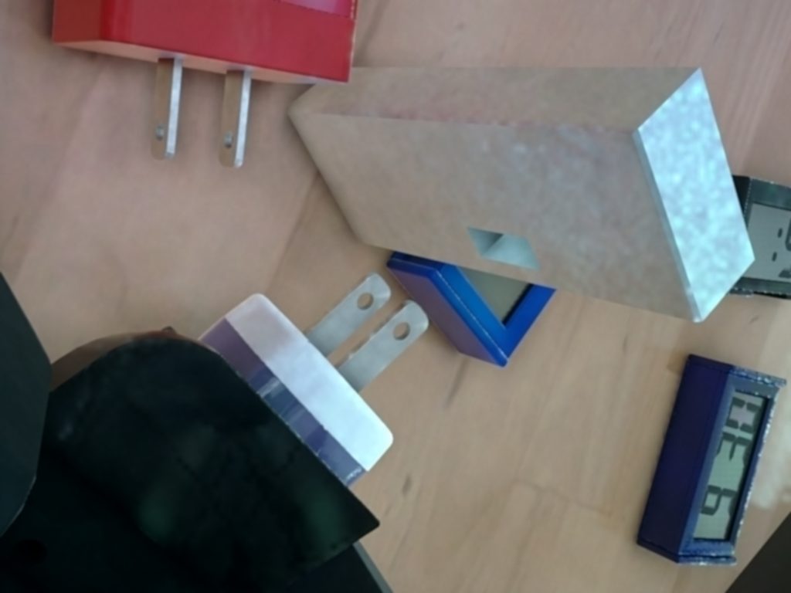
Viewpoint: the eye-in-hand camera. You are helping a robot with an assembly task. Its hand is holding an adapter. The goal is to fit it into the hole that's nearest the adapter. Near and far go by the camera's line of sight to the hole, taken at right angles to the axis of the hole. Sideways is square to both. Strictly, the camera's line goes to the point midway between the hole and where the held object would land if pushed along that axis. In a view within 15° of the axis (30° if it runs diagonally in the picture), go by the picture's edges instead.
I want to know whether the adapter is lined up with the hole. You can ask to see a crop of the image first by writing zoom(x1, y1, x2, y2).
zoom(140, 30, 610, 500)
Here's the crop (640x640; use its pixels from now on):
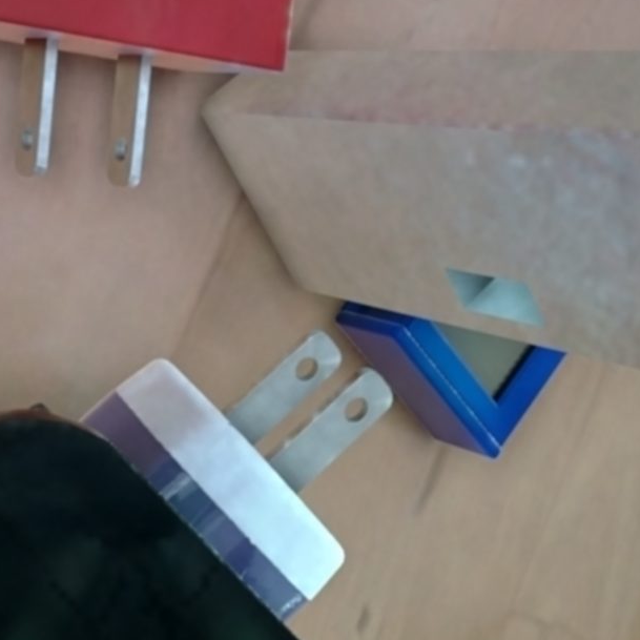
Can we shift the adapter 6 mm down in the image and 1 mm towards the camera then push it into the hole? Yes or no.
No. Swing the adapter's back end 15.6 deg towards the camera, pivoting on its leading end. Twist it 2.8 deg counterclockwise, as seen from its back end. Then make that move, and push it straight in.
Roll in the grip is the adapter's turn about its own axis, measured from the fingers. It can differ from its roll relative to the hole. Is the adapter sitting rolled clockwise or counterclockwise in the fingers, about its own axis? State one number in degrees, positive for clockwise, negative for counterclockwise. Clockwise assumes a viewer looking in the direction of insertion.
6.8
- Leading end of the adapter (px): x=356, y=360
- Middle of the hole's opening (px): x=493, y=296
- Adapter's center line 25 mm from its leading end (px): x=202, y=502
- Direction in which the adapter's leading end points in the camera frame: [0.73, -0.67, 0.12]
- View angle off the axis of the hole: 60.6 deg
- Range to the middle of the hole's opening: 16.3 cm
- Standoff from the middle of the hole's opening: 19 mm
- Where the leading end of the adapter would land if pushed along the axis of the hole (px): x=457, y=264
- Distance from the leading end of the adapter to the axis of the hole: 6 mm
